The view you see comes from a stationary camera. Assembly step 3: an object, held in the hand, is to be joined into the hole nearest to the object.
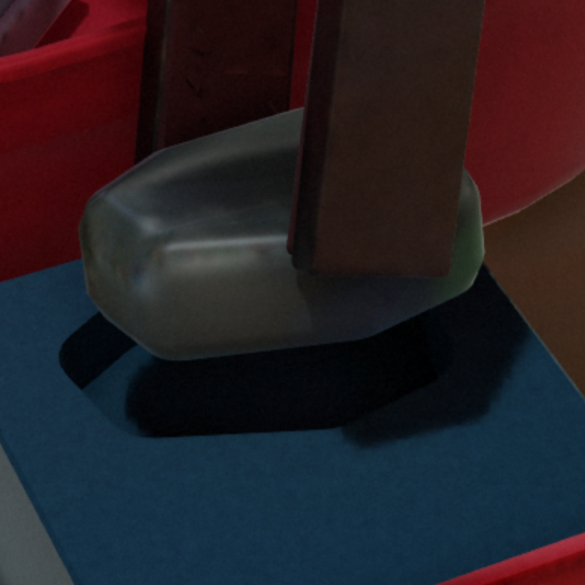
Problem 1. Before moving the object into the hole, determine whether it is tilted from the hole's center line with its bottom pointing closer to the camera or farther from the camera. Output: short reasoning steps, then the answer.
If it were straight, the object would be seen about 48° from end-on
It's seen about 59° from end-on
Its upper end leans 59 - 48 = 11° farther from the camera, so its bottom points closer to the camera
Answer: Closer

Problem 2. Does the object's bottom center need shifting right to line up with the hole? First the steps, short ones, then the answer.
Bottom at (288, 297), hole at (255, 346)
Gap along the axis ≈ 11.1 mm
Pushed straight in, it lands at (290, 365)
Its miss has a component of 34.2 px right
Scale that way ≈ 8.18 px/mm
Offset = 34.2 / 8.18 = 4.2 mm
Answer: No

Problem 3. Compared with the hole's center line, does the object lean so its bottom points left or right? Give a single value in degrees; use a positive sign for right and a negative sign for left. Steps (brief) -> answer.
Bottom at (288, 297)
10 mm back along its center line: (278, 225)
If it were straight, that would be at (286, 233)
The difference has a component of 7.4 px left
At about 8.5 px/mm, that's 7.4 / 8.5 = 0.9 mm
Its upper end leans asin(0.9 / 10) = 5° that way, so its bottom points right
Answer: 5

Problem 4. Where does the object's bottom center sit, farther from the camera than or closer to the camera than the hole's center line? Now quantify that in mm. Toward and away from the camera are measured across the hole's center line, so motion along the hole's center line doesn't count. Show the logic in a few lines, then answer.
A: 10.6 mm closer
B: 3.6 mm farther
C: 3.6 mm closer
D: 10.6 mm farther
Bottom at (288, 297), hole at (255, 346)
Gap along the axis ≈ 11.1 mm
Pushed straight in, it lands at (290, 365)
Its miss has a component of 20.0 px closer to the camera
Scale that way ≈ 5.53 px/mm
Offset = 20.0 / 5.53 = 3.6 mm
Answer: C

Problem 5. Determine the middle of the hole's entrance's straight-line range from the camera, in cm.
38.3 cm

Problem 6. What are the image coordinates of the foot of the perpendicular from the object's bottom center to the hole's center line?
(252, 278)

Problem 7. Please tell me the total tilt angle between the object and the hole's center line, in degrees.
12
